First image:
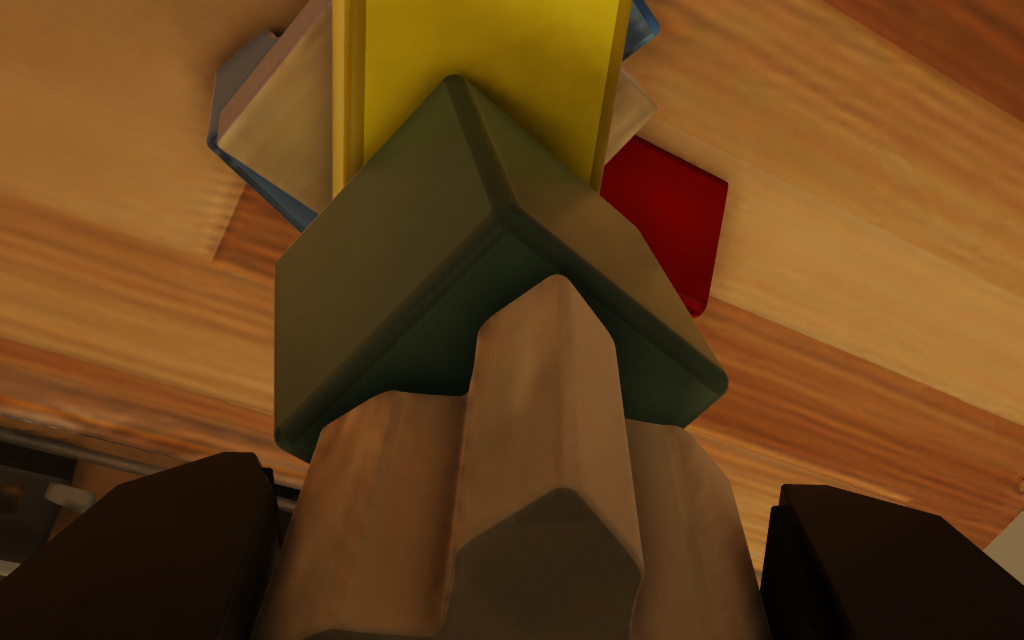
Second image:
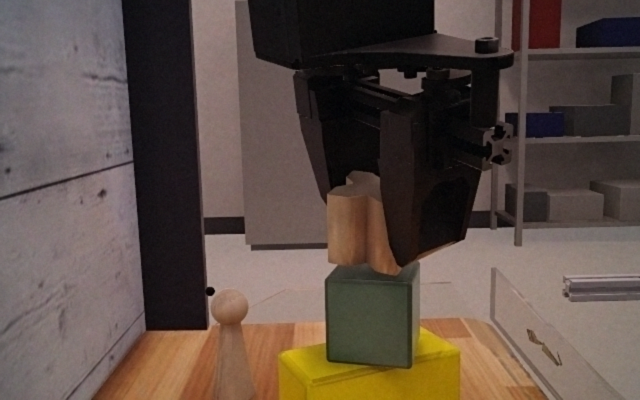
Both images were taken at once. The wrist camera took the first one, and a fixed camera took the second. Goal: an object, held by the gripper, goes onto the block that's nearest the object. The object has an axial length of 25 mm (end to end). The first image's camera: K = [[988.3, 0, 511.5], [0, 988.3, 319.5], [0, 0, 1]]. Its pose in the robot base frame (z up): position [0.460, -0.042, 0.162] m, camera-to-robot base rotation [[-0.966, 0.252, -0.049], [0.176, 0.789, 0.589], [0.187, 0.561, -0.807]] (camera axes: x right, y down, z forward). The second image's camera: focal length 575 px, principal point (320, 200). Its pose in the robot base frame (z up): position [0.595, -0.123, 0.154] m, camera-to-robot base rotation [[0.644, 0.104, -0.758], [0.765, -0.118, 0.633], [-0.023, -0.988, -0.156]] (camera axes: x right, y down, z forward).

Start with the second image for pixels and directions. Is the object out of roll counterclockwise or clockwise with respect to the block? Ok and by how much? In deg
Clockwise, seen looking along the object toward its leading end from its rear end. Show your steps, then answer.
Across its leading end, its midline runs from (340, 247) to (408, 259)
Matched to the block, that would run from (338, 249) to (409, 257)
So it's rolled about 9° clockwise
So: clockwise, 9 degrees
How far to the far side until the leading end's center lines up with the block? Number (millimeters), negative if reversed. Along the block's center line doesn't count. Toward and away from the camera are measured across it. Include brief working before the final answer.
The second image: leading end at (373, 253), block at (374, 268)
The first image: leading end at (525, 458), block at (512, 419)
Let g be the gap along the axis, d the offset away from the second image's camera, and s the offset to the right in the second image
s ≈ -0.3 mm
In the second image it looks 5.1 mm out along the axis: 0.96 g + 0.27 d = 5.1
In the first image it looks 0.1 mm across the axis (right is positive): 0.68 d - 0.73 s = 0.1
Solving: g = 5.4 mm, d = -0.2 mm
So: +0.2
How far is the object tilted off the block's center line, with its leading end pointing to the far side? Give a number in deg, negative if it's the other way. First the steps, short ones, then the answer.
If it were straight, the object would be seen about 76° from end-on
It's seen about 62° from end-on
Its rear end leans 76 - 62 = 14° to the near side, so its leading end points to the far side
So: +14
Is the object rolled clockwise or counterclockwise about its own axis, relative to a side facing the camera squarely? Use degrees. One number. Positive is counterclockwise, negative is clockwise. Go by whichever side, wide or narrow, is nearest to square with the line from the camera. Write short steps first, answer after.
Across its leading end, its midline runs from (340, 247) to (408, 259)
Square to the camera, that would run from (337, 252) to (409, 254)
So it's rolled about 18° clockwise
So: -18
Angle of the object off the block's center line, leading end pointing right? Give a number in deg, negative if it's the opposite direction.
-2
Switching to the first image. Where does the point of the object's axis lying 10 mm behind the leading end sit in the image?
(523, 541)
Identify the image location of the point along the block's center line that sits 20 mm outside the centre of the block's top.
(566, 604)
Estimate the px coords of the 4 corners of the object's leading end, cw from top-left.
(311, 432), (560, 266), (736, 484), (497, 614)
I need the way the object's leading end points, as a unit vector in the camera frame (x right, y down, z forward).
[0.03, -0.47, 0.88]
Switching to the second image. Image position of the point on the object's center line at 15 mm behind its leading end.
(374, 213)
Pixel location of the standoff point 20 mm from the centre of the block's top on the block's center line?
(373, 211)
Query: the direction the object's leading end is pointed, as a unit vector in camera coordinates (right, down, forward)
[0.02, 0.92, 0.39]
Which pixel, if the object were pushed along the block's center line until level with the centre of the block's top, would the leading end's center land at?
(373, 268)
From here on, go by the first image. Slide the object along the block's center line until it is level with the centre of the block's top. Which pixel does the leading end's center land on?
(513, 417)
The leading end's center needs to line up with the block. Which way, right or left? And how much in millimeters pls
left, 0.1 mm
